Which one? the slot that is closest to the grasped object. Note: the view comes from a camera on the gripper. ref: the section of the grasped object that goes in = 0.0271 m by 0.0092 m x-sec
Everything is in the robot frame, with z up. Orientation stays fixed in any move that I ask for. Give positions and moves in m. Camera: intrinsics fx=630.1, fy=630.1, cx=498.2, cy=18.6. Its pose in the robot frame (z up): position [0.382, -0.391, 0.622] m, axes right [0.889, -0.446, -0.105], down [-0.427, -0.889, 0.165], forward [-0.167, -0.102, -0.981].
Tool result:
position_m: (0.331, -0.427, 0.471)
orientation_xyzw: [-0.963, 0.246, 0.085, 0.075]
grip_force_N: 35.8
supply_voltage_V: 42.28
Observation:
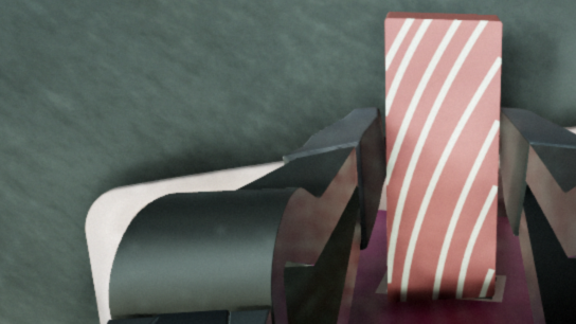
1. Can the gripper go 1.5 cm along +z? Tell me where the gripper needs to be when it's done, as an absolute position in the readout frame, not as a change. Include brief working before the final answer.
Now at (0.331, -0.427, 0.471)
Move by (0.000, 0.000, 0.015)
x: 0.331 + 0.000 = 0.331
y: -0.427 + 0.000 = -0.427
z: 0.471 + 0.015 = 0.486
=> (0.331, -0.427, 0.486)

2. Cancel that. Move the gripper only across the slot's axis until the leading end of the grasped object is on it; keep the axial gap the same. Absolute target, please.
(0.331, -0.427, 0.468)
